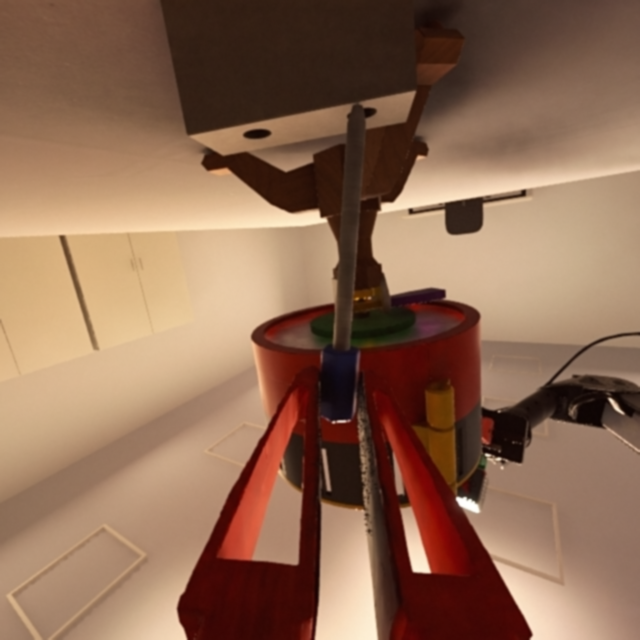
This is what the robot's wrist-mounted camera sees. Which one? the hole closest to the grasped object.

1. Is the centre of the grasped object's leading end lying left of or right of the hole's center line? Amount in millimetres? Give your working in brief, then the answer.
Leading end at (357, 106), hole at (361, 114)
Gap along the axis ≈ 1.2 mm
Pushed straight in, it lands at (357, 101)
Its miss has a component of 3.4 px left
Scale that way ≈ 3.73 px/mm
Offset = 3.4 / 3.73 = 0.9 mm
=> 0.9 mm left

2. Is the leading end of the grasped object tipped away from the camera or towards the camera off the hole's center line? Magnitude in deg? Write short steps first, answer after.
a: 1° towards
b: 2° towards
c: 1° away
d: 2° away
If it were straight, the grasped object would be seen about 71° from end-on
It's seen about 69° from end-on
Its rear end leans 71 - 69 = 2° towards the camera, so its leading end points away from the camera
=> d

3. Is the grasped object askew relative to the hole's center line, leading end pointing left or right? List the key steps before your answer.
Leading end at (357, 106)
50 mm back along its center line: (344, 296)
If it were straight, that would be at (373, 294)
The difference has a component of 28.8 px left
At about 3.4 px/mm, that's 28.8 / 3.4 = 8.5 mm
Its rear end leans asin(8.5 / 50) = 10° that way, so its leading end points right
=> Right

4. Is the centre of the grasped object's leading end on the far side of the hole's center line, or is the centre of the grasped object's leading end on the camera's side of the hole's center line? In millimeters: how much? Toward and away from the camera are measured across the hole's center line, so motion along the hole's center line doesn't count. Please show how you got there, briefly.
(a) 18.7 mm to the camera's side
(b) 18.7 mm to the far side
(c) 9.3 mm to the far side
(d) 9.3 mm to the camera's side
Leading end at (357, 106), hole at (361, 114)
Gap along the axis ≈ 1.2 mm
Pushed straight in, it lands at (357, 101)
Its miss has a component of 13.1 px towards the camera
Scale that way ≈ 1.41 px/mm
Offset = 13.1 / 1.41 = 9.3 mm
=> d
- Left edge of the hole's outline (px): (346, 117)
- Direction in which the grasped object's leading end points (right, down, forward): [0.05, -0.98, -0.21]
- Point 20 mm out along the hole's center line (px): (367, 187)
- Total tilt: 10°
